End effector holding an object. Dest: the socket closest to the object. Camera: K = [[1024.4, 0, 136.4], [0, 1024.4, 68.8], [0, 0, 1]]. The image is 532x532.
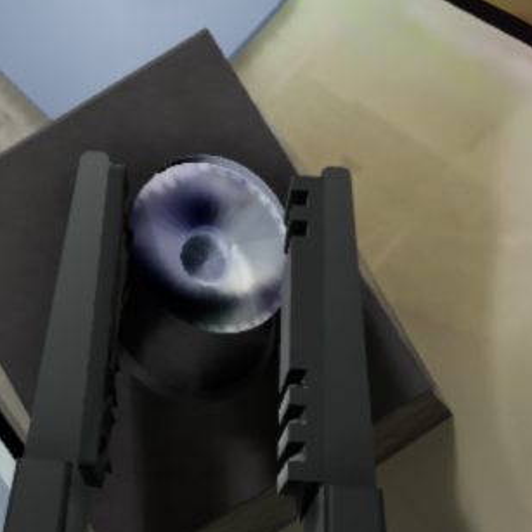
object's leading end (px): [215, 235]
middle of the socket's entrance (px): [184, 305]
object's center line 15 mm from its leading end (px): [211, 268]
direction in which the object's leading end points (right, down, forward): [0.10, -0.12, 0.99]
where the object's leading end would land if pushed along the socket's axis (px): [215, 233]

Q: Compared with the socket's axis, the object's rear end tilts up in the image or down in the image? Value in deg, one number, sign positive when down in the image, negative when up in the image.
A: +14

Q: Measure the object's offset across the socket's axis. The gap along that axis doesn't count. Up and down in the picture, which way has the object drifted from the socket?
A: Up

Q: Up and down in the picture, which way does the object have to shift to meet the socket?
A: Down

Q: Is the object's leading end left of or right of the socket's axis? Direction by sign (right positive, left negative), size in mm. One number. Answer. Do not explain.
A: +4.6

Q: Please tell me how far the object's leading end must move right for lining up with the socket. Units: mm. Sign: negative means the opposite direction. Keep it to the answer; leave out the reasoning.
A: -4.6

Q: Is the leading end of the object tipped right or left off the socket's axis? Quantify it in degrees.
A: right, 2°

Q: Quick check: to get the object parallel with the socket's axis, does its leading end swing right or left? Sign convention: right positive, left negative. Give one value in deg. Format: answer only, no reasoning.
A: -2
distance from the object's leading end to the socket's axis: 11.4 mm
